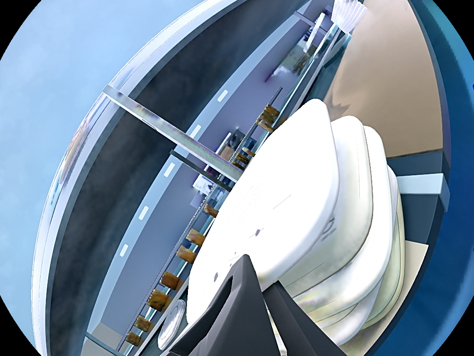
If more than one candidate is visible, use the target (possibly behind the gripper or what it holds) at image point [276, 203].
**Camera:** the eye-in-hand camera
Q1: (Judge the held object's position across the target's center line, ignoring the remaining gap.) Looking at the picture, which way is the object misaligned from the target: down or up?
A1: Down
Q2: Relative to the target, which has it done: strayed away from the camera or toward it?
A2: toward
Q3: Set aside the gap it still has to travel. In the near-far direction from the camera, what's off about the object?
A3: It's too near the camera.
